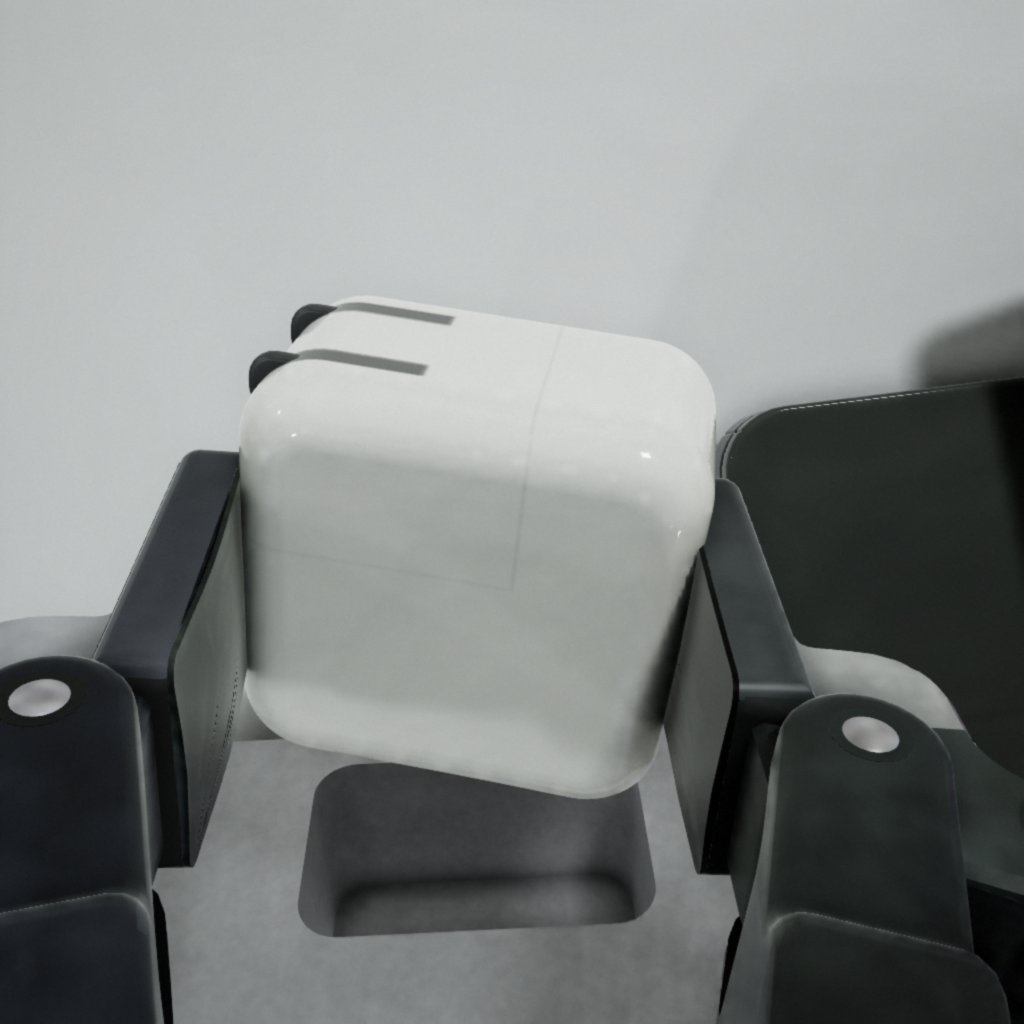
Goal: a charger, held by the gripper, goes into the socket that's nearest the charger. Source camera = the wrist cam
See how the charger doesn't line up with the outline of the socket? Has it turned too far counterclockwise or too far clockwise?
clockwise
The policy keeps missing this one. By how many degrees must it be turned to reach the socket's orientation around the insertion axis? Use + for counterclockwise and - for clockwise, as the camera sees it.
11°
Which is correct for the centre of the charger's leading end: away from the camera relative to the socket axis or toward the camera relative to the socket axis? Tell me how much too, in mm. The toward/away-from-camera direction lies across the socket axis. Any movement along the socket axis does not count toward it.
Toward, 9 mm
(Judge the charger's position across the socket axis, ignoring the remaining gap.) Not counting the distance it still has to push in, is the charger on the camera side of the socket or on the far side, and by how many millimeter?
On the camera side, 9 mm.
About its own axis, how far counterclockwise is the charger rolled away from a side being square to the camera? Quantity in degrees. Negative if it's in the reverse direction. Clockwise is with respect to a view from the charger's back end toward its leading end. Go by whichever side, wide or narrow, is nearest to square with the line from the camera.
-7
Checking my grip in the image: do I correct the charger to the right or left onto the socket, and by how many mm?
Right, 1 mm
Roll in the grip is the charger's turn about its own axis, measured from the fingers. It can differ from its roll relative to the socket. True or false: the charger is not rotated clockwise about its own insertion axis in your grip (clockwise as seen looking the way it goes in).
False
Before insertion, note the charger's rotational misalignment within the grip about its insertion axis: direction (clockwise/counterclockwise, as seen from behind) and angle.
Clockwise, 10°
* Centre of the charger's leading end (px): [460, 706]
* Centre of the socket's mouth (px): [476, 837]
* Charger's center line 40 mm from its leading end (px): [492, 402]
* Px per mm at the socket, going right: 7.2
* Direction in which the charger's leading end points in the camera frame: [-0.10, 0.85, 0.52]
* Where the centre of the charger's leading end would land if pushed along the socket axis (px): [474, 890]
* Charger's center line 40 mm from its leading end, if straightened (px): [438, 402]
